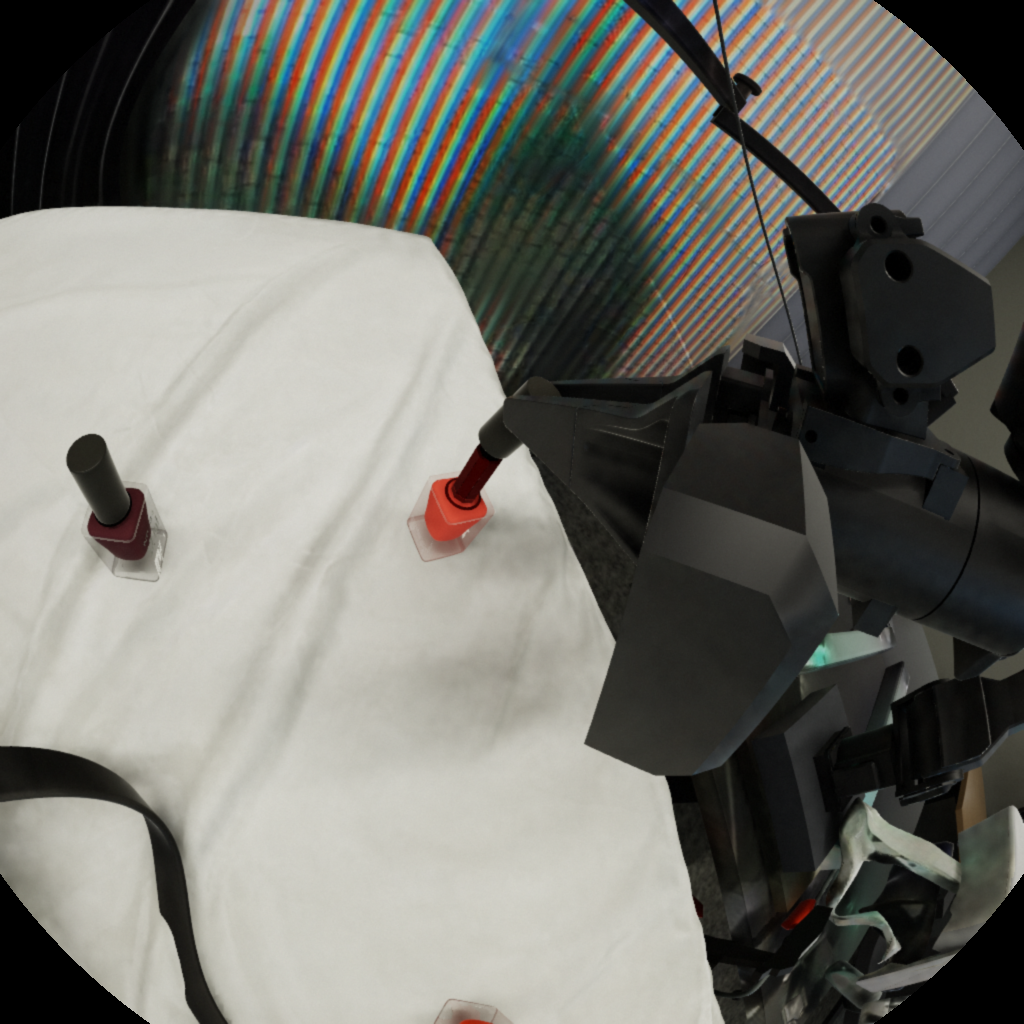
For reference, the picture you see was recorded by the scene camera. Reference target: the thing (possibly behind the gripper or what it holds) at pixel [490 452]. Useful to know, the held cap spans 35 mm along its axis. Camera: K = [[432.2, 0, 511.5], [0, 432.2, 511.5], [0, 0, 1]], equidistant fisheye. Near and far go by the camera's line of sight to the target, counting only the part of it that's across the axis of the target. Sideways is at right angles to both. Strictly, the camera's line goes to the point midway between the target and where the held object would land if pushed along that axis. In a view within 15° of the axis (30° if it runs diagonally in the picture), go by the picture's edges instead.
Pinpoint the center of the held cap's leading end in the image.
[495, 441]

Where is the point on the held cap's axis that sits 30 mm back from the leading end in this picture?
[538, 401]

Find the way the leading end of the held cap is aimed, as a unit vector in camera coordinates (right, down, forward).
[-0.56, 0.39, 0.73]

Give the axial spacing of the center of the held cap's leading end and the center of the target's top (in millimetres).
3.6 mm

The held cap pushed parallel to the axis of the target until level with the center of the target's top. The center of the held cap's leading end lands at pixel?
[491, 446]

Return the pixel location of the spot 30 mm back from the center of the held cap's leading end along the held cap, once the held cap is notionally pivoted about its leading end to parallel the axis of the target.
[528, 391]

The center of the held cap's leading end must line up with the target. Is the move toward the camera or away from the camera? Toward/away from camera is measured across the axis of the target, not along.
toward

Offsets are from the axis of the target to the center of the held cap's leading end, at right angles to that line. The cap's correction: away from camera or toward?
Toward the camera.

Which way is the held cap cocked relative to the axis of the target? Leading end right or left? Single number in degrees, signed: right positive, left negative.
-9.7

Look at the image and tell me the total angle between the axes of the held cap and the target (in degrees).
9.8°
